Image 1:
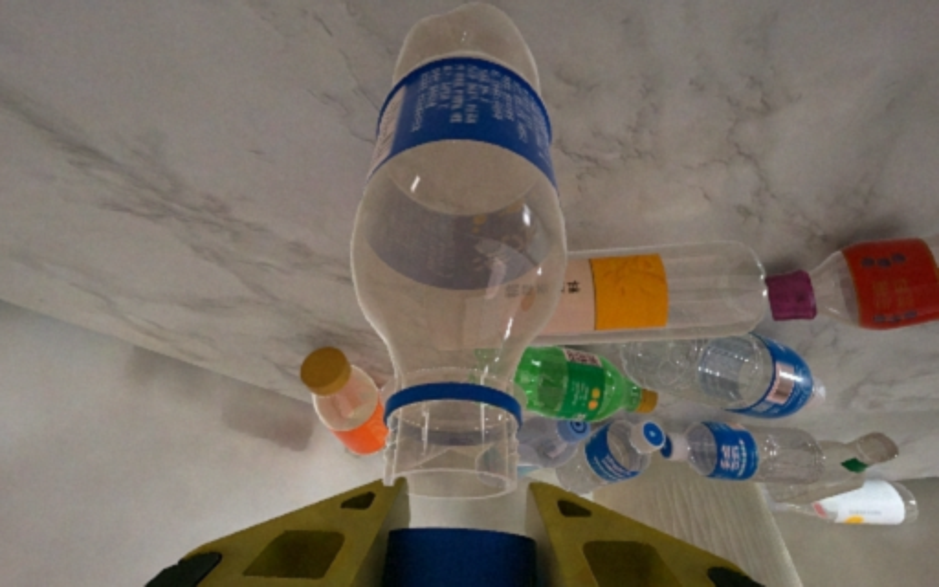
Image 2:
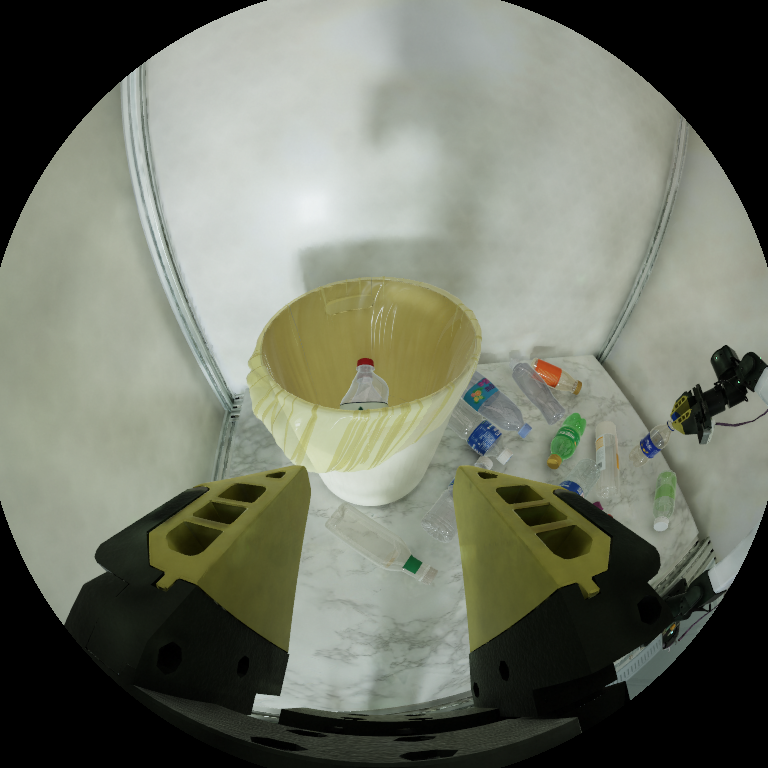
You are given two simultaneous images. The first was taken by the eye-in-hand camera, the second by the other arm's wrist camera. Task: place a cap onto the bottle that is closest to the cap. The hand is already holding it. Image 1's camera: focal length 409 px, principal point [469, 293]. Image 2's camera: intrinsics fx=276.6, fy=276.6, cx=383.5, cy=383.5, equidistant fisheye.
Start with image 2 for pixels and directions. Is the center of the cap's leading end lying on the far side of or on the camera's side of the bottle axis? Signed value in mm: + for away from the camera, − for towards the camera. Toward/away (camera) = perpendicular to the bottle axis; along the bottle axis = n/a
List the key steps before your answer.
Image 2: leading end at [675, 419], bottle at [674, 422]
Image 1: leading end at [459, 539], bottle at [450, 487]
Let g be the gap along the axis, d the offset away from image 2's camera, and s the offset downward in image 2
s ≈ -2.7 mm
In image 2 it looks 5.1 mm out along the axis: 0.91 g + 0.42 d = 5.1
In image 1 it looks 2.1 mm across the axis (right is positive): -0.8 d + 0.6 s = 2.1
Solving: g = 7.8 mm, d = -4.6 mm
Answer: -4.6
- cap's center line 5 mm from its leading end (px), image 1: [457, 572]
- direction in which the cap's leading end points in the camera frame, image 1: [0.04, -0.79, 0.61]
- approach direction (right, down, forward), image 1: [0.03, -0.80, 0.60]
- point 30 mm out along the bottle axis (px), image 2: [682, 413]
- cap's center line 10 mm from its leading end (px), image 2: [677, 417]
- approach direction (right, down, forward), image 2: [-0.01, 0.69, 0.73]
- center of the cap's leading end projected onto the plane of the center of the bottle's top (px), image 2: [673, 421]
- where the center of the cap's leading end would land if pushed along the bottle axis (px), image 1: [460, 493]
